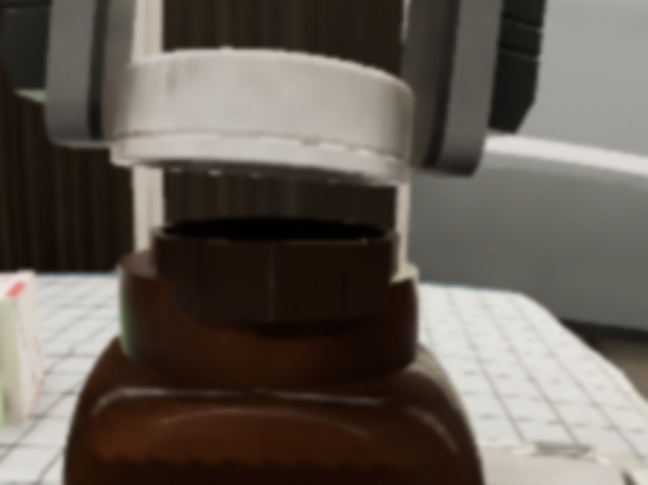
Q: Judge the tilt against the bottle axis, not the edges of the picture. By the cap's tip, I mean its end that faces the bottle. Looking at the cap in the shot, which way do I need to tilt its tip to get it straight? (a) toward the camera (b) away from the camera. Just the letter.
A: b
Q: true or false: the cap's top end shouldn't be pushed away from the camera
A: true
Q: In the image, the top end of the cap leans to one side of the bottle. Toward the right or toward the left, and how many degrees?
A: Toward the right, 4°
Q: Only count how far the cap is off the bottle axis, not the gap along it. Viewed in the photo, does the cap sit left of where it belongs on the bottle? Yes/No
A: Yes
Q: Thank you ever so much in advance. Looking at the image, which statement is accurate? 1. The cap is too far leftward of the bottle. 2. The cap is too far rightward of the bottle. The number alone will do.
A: 1
